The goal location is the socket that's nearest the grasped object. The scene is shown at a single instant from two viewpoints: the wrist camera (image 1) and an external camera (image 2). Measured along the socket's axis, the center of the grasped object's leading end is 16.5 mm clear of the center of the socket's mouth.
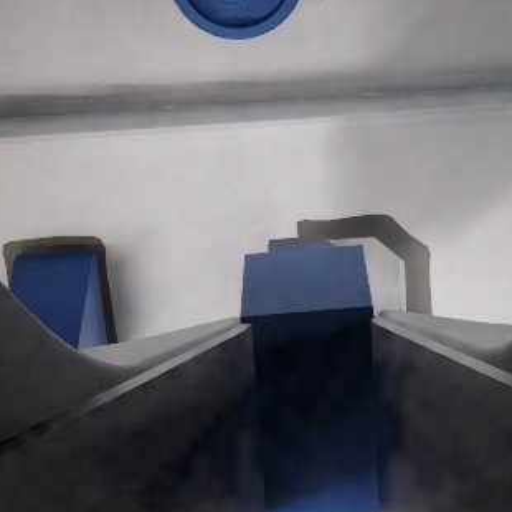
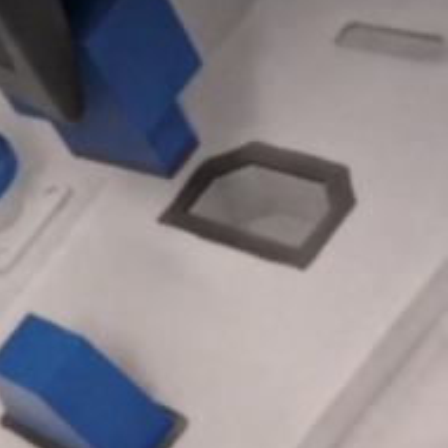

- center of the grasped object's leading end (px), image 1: [311, 308]
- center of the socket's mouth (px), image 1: [366, 307]
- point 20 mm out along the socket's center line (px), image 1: [375, 381]
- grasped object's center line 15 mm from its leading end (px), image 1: [314, 365]
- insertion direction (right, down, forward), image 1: [-0.01, -0.41, 0.91]
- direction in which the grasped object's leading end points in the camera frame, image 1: [-0.01, -0.38, 0.93]
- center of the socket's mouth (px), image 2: [262, 199]
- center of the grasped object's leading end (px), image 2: [138, 144]
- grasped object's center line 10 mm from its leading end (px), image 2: [106, 91]
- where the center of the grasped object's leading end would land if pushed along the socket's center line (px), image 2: [185, 222]
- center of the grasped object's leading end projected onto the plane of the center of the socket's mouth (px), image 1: [310, 253]
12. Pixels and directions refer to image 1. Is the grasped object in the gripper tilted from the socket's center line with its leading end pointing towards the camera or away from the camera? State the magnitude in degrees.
2° away
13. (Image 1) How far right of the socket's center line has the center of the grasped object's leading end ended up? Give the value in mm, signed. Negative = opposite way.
-6.3
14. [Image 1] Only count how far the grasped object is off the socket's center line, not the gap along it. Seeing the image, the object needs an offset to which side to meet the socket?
The right
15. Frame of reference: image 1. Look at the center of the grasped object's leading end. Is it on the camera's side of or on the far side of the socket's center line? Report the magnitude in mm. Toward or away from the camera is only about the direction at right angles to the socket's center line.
7.8 mm to the camera's side
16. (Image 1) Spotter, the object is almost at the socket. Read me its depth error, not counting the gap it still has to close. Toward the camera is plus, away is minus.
+7.8 mm
